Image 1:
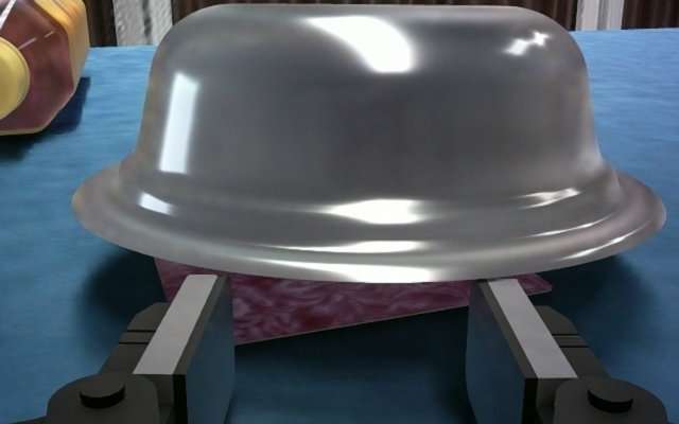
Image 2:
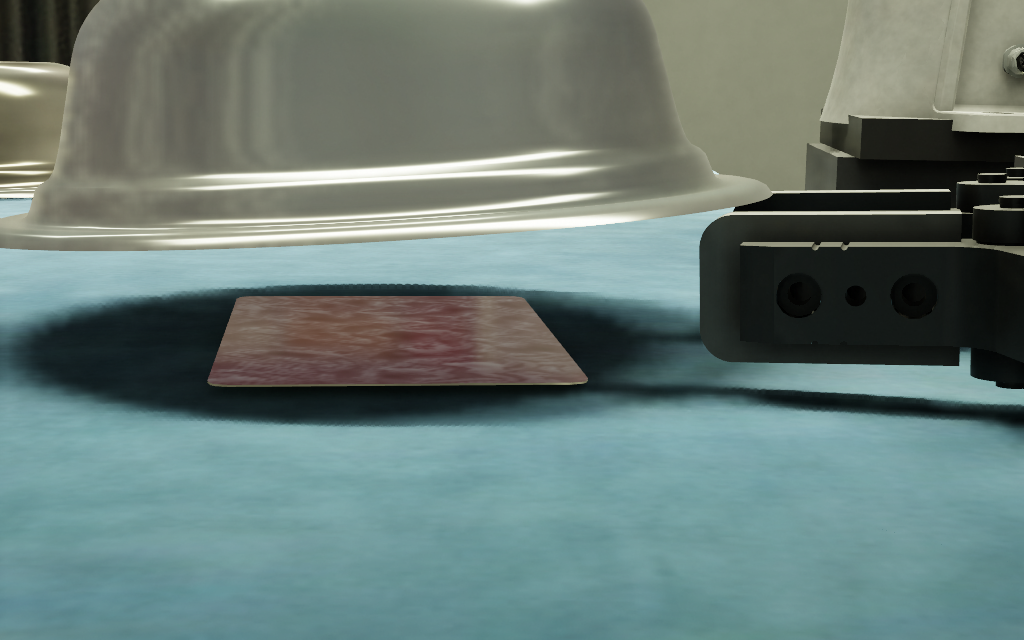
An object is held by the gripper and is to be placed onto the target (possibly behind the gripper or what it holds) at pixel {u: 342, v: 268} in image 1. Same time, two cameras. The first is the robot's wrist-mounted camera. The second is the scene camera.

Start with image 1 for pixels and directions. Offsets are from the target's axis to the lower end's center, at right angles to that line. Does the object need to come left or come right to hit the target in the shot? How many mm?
Left, 5.7 mm
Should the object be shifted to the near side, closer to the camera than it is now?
Yes
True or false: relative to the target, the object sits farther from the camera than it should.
True
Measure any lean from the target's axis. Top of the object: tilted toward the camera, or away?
Away
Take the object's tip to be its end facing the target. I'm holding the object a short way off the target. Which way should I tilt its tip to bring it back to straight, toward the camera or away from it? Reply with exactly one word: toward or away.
away
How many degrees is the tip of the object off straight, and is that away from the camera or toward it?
4°, toward the camera
